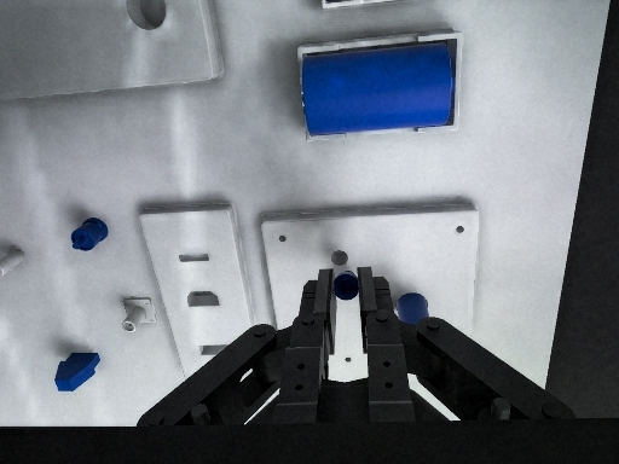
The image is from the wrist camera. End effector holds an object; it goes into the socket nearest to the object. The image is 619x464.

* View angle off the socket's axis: 29.5°
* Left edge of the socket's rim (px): (330, 257)
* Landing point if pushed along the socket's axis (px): (348, 272)
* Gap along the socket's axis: 6 mm
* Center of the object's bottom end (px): (348, 278)
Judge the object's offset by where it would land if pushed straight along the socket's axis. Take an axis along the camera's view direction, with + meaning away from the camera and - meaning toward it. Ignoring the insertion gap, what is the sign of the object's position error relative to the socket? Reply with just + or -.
+
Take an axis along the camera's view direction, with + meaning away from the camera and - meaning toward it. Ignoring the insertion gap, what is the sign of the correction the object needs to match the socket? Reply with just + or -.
-
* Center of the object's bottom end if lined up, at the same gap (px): (338, 263)
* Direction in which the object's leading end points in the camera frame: [0.12, -0.05, 0.99]
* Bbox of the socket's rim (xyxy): [330, 250, 347, 265]
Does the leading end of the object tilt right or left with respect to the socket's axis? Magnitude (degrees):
2.2° right
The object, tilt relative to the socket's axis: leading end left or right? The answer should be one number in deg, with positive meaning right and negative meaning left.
2.2
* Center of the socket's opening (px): (339, 258)
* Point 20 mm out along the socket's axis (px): (338, 278)
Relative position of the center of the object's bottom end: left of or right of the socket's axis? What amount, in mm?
5 mm right
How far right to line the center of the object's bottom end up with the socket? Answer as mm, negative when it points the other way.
-5
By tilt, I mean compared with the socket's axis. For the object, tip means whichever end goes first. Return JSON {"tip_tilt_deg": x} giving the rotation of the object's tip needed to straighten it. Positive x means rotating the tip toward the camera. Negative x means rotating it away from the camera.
{"tip_tilt_deg": 23.2}
